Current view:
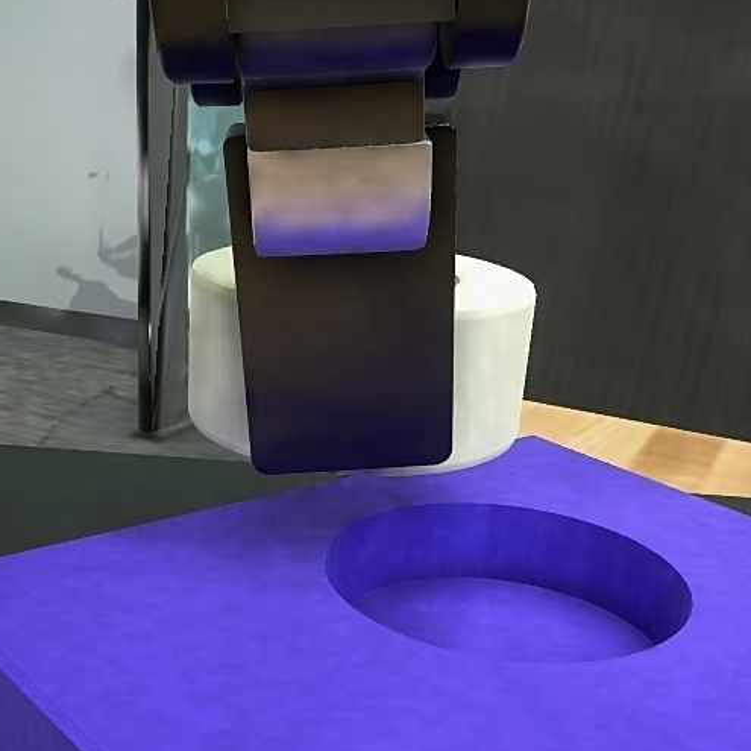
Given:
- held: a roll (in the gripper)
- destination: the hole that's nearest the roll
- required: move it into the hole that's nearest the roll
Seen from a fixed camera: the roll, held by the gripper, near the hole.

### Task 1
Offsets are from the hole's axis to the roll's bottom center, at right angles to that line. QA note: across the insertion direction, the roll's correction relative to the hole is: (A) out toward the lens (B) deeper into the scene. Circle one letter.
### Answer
A
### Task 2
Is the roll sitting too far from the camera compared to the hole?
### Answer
Yes
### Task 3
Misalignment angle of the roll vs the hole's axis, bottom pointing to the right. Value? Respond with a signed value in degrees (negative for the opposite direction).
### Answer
-0.2
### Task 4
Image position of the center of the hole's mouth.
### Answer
[505, 571]
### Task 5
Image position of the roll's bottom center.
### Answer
[353, 419]
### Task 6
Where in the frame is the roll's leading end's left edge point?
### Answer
[191, 404]
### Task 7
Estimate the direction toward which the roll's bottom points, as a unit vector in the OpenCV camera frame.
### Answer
[-0.07, 0.92, 0.38]
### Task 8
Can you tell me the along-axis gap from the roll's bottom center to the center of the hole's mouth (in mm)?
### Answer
14 mm
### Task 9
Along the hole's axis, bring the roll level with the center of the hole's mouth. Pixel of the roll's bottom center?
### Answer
[346, 516]
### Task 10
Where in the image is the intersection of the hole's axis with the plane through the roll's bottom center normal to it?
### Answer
[519, 467]
